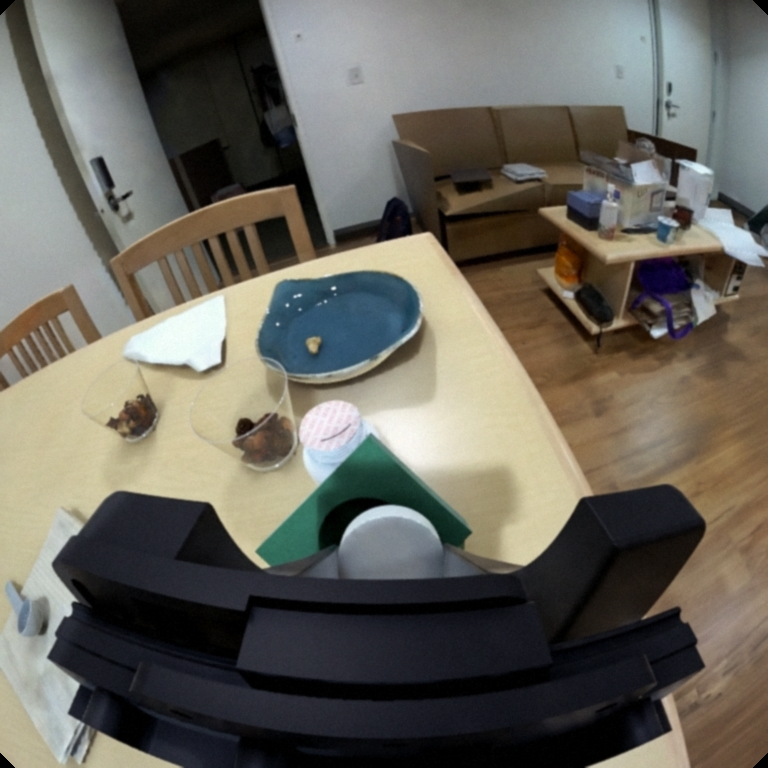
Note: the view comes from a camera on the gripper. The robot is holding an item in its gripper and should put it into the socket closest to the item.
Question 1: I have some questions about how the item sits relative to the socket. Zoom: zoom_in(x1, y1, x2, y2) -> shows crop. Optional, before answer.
zoom_in(260, 410, 500, 650)
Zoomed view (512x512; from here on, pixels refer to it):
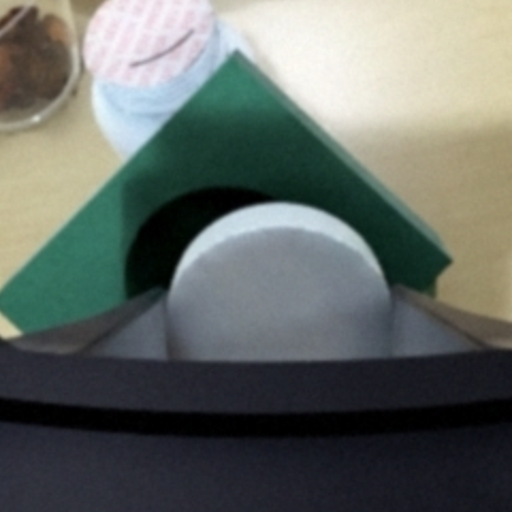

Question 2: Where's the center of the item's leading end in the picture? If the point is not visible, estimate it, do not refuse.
(278, 303)

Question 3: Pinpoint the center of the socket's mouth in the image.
(227, 284)

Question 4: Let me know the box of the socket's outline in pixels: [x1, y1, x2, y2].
[124, 186, 332, 373]

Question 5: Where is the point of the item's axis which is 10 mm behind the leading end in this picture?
(279, 321)

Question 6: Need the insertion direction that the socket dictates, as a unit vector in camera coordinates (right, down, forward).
[0.02, 0.04, 1.00]

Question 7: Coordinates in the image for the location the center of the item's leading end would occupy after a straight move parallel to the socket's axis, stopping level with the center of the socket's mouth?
(278, 283)

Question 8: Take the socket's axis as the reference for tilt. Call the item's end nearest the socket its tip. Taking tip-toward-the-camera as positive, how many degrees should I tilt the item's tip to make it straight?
3 degrees

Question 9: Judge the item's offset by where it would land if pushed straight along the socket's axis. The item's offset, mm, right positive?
11.3 mm

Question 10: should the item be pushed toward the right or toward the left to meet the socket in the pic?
toward the left

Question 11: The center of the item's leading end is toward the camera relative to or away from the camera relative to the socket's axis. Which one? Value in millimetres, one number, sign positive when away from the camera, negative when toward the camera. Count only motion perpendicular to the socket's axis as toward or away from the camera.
-1.5

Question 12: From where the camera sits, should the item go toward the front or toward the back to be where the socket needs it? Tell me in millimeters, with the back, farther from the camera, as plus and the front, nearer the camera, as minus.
+1.5 mm
